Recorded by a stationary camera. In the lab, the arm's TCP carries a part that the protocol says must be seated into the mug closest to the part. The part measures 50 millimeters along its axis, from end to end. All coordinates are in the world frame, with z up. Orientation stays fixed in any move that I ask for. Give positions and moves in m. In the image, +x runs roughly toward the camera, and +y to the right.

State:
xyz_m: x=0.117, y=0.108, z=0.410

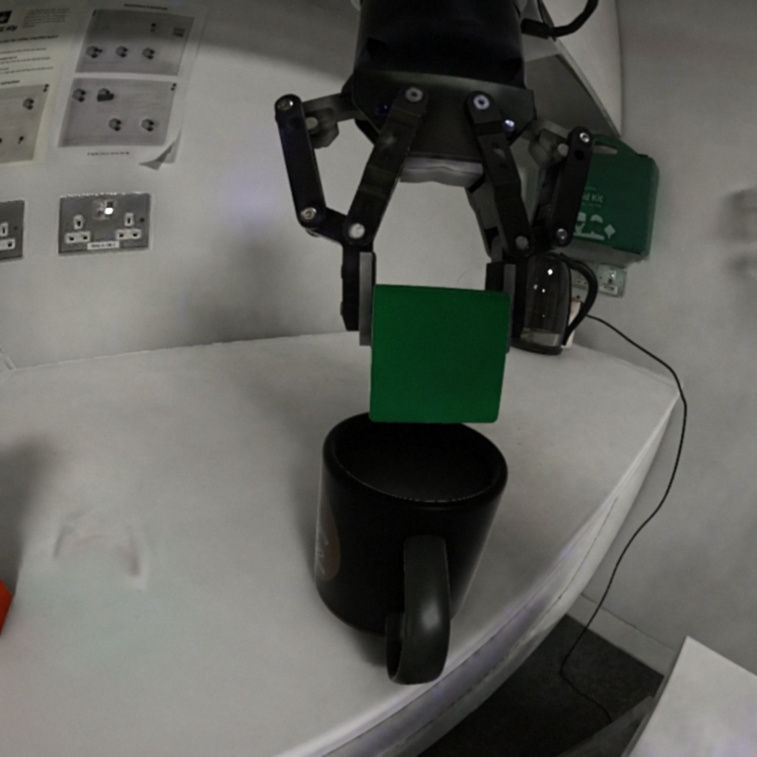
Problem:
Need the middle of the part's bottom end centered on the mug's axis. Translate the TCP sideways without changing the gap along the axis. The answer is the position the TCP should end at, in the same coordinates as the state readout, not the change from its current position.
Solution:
x=0.117, y=0.108, z=0.410
